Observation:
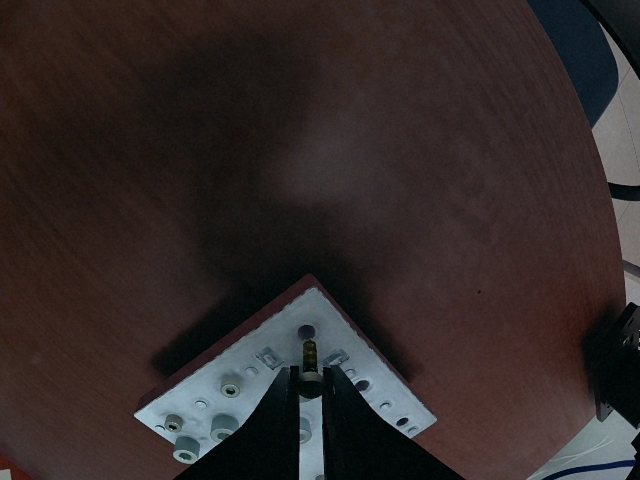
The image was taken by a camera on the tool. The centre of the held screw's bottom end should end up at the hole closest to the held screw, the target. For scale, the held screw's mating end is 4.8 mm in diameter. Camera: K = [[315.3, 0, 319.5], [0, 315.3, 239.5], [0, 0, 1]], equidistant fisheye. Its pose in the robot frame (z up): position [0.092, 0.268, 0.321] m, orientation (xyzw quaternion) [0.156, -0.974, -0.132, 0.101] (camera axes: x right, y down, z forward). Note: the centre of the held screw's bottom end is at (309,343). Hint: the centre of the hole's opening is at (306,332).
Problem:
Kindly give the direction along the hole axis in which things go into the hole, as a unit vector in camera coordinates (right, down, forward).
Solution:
[-0.15, -0.29, 0.94]

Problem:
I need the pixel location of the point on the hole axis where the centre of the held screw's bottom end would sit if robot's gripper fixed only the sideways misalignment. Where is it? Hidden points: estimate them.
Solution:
(307,337)

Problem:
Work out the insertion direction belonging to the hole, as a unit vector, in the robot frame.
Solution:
[0.00, 0.00, -1.00]

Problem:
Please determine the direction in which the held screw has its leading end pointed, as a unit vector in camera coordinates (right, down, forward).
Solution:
[-0.05, -0.30, 0.95]

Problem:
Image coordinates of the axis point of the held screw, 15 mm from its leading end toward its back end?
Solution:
(310,369)

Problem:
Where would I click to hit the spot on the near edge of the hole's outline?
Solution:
(304,325)

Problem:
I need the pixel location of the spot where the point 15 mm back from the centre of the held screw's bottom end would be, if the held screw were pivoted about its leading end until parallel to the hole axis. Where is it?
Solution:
(315,369)

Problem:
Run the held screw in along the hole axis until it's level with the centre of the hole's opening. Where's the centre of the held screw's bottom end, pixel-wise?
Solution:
(308,338)

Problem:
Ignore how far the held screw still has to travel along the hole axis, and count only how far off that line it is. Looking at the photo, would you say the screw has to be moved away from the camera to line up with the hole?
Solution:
No

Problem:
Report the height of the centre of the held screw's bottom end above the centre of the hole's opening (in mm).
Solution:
3

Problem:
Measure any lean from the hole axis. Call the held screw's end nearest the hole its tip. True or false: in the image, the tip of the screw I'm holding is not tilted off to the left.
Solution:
True

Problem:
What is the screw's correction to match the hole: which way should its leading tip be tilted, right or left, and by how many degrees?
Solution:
Left, 6 degrees

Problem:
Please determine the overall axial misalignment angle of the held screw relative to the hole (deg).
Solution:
6
